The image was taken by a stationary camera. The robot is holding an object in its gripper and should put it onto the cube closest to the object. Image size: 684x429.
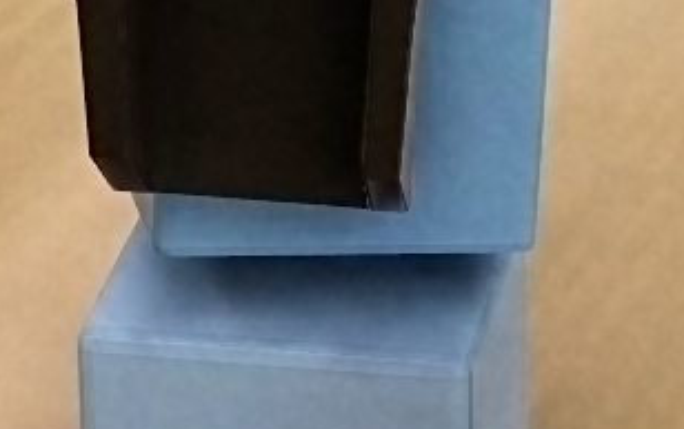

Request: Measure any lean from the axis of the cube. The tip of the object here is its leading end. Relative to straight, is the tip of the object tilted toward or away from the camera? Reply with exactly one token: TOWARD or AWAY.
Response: TOWARD
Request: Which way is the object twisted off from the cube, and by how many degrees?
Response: Counterclockwise, 21°
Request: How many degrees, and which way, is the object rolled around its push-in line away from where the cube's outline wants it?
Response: 21° counterclockwise.
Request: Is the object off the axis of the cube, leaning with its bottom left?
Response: Yes
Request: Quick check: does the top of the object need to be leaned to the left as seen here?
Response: Yes.
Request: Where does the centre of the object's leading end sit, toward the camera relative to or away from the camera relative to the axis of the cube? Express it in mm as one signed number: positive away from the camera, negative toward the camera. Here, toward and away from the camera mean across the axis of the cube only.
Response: 6.5
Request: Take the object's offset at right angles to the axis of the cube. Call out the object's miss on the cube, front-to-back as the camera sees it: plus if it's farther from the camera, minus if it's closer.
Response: +6.5 mm
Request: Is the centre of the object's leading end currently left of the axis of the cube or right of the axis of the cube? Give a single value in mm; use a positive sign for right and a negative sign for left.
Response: 0.6
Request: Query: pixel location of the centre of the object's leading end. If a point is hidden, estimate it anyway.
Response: [313, 184]
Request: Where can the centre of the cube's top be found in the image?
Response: [306, 261]
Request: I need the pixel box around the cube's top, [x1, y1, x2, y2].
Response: [68, 171, 532, 358]
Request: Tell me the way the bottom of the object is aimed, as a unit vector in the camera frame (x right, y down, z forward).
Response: [-0.05, 0.95, 0.32]
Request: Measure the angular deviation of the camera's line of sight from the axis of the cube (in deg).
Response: 66°
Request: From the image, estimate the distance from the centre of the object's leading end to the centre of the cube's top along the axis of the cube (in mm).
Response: 3.4 mm
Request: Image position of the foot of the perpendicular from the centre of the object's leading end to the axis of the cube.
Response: [305, 219]
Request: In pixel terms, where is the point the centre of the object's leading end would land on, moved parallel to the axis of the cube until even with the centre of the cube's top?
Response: [313, 226]
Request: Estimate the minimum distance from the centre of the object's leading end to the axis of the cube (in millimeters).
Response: 6.5 mm
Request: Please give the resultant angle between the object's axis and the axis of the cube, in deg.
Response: 5°
